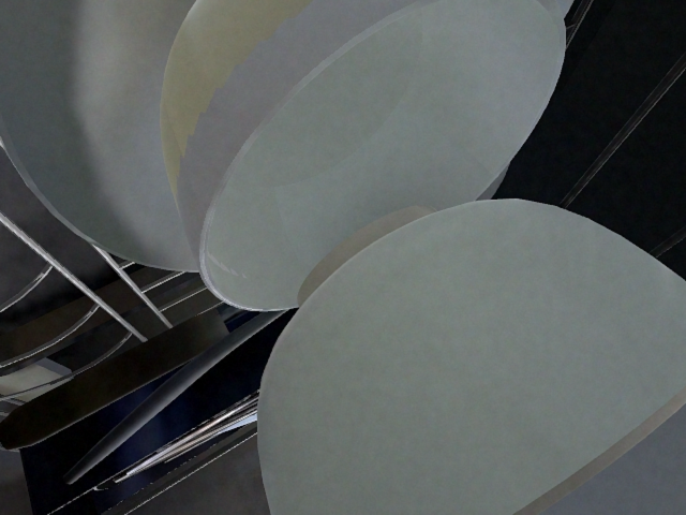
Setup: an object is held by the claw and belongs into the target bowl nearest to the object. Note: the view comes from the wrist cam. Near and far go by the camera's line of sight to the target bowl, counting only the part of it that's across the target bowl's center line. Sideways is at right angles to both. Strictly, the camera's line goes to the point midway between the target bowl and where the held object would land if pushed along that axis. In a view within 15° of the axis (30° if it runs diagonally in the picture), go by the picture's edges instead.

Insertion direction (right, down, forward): [-0.53, -0.77, 0.37]
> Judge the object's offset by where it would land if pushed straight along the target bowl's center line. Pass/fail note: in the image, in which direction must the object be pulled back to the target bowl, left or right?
Right
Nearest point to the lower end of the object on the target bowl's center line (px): [413, 214]
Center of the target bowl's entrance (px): [392, 187]
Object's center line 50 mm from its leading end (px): [475, 413]
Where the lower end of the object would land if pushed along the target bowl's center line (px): [350, 236]
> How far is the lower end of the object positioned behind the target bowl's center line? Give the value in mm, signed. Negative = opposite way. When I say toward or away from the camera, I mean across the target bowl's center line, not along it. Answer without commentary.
10.0
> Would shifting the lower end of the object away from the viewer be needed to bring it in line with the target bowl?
No
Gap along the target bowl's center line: 10.4 mm
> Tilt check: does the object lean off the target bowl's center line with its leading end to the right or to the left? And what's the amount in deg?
0 degrees
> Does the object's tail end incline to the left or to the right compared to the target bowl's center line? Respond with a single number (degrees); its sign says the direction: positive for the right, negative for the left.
0
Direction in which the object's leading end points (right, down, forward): [-0.52, -0.77, 0.37]
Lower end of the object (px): [369, 262]
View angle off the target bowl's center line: 65 degrees
